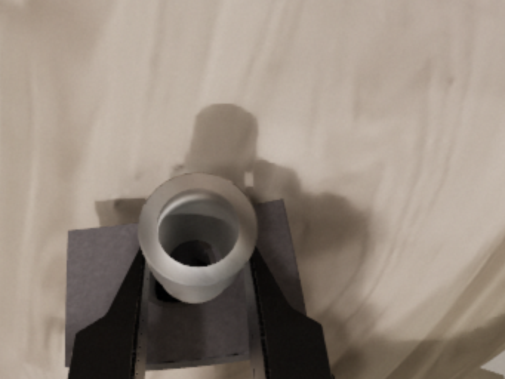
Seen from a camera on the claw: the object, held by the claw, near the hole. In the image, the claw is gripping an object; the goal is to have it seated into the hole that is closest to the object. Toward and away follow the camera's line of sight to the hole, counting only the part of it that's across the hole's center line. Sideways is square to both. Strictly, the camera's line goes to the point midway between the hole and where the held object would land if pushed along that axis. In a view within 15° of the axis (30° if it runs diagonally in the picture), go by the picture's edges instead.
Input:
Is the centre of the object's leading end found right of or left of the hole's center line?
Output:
right
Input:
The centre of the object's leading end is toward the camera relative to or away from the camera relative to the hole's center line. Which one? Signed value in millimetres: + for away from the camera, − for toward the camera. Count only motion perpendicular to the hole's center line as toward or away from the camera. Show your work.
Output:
Leading end at (194, 267), hole at (174, 268)
Gap along the axis ≈ 23.4 mm
Pushed straight in, it lands at (203, 286)
Its miss has a component of 29.8 px toward the camera
Scale that way ≈ 2.84 px/mm
Offset = 29.8 / 2.84 = 10.5 mm
Final answer: -10.5
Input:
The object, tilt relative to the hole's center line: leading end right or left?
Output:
left
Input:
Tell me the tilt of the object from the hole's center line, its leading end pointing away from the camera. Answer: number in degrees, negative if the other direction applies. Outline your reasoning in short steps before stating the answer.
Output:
Leading end at (194, 267)
30 mm back along its center line: (197, 241)
If it were straight, that would be at (177, 229)
The difference has a component of 19.2 px toward the camera
At about 4.24 px/mm, that's 19.2 / 4.24 = 4.5 mm
Its tail end leans asin(4.5 / 30) = 9° that way, so its leading end points away from the camera
Final answer: +9
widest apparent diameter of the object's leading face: 74 px
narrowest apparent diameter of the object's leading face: 70 px
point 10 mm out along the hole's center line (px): (169, 259)
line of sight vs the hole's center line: 19 deg
